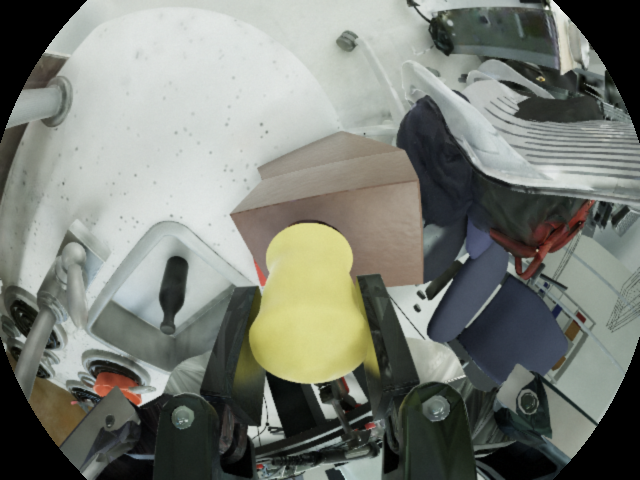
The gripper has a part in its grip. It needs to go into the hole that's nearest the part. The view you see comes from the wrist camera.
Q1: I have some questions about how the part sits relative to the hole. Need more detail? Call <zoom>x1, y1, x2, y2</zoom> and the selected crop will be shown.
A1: <zoom>150, 80, 500, 430</zoom>
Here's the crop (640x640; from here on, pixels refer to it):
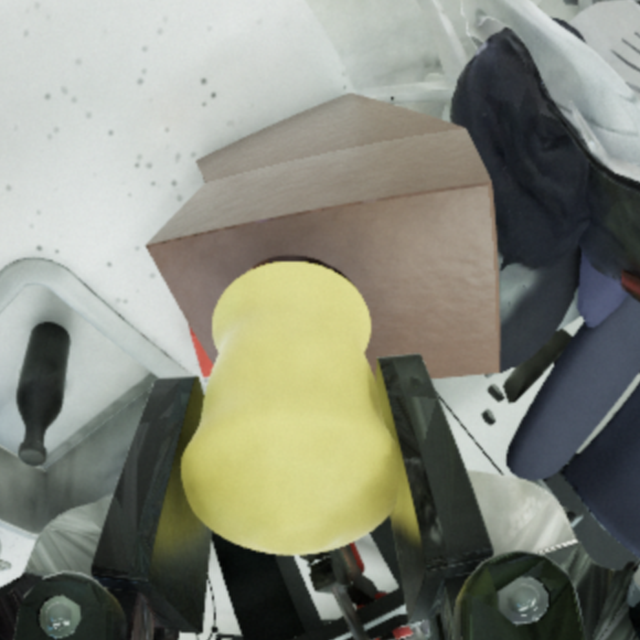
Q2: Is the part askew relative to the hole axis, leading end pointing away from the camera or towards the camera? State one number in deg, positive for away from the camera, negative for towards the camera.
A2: 12
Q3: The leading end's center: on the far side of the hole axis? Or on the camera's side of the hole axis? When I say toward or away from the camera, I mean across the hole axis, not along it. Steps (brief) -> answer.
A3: Leading end at (291, 332), hole at (299, 310)
Gap along the axis ≈ 24.8 mm
Pushed straight in, it lands at (313, 268)
Its miss has a component of 44.6 px towards the camera
Scale that way ≈ 2.82 px/mm
Offset = 44.6 / 2.82 = 15.8 mm
Final answer: Camera's side
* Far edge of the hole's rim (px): (285, 351)
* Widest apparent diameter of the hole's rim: 130 px
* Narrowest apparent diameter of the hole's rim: 97 px
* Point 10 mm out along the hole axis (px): (291, 334)
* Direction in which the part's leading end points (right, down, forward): [-0.04, -0.49, 0.87]
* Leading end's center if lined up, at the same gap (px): (277, 375)
